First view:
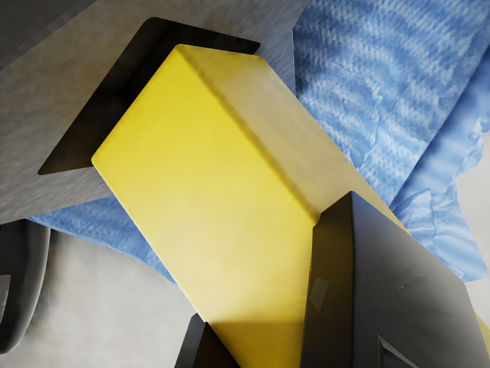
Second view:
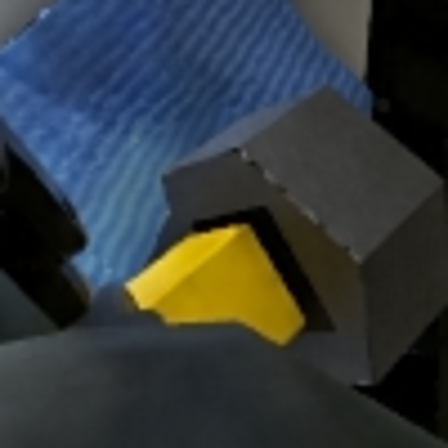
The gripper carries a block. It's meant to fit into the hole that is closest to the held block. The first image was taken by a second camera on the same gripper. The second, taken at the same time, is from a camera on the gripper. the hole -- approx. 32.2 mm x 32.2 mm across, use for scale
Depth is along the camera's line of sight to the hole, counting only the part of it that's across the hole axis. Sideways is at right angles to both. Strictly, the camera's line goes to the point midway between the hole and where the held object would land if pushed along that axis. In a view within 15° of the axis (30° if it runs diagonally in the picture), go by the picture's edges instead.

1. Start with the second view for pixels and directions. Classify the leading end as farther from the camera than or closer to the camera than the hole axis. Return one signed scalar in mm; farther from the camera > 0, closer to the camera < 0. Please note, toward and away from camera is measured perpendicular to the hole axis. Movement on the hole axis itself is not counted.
5.4
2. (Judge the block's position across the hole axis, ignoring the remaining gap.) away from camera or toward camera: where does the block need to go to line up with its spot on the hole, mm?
toward camera, 5.4 mm
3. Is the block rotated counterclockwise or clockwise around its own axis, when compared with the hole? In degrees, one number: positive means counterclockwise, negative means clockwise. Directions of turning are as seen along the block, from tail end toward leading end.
1
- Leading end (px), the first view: [179, 103]
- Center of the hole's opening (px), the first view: [158, 104]
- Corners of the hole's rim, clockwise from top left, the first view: [148, 15], [263, 43], [163, 154], [34, 176]
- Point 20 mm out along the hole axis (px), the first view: [228, 197]
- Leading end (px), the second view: [245, 276]
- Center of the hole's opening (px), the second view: [259, 274]
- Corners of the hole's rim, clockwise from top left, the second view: [189, 222], [265, 204], [338, 332], [254, 334]
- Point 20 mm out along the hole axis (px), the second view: [199, 326]
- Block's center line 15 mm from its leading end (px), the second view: [202, 314]
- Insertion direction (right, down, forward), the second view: [0.69, -0.42, 0.59]
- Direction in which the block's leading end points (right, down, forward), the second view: [0.69, -0.43, 0.59]
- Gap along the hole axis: 0.1 mm
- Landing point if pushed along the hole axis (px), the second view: [246, 276]
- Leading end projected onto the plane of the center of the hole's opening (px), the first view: [179, 103]
